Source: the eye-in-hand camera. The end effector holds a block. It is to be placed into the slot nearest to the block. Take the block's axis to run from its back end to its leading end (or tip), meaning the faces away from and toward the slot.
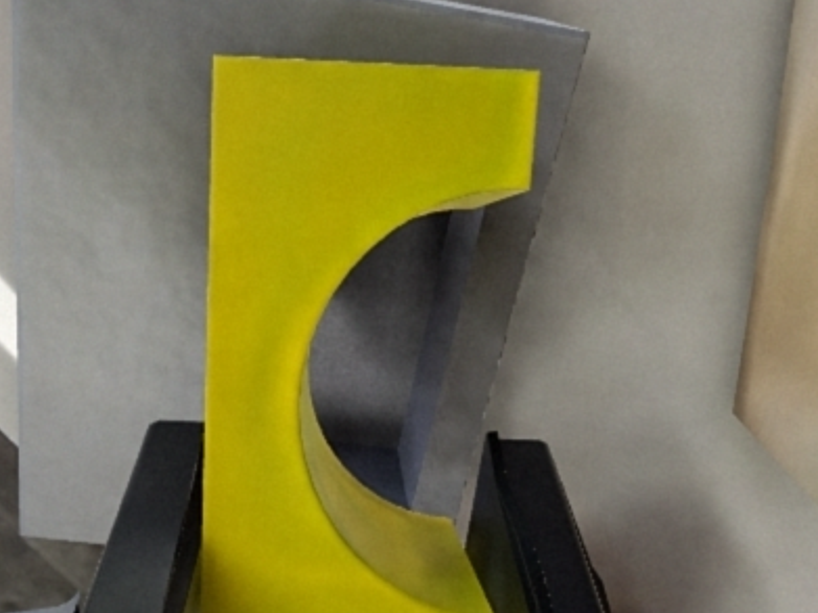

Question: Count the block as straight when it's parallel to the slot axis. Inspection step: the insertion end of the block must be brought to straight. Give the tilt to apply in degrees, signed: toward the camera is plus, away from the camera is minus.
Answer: 18.6°

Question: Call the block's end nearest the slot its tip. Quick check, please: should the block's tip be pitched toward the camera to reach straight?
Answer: Yes

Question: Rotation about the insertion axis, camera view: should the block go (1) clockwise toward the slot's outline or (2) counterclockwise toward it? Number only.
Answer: 1
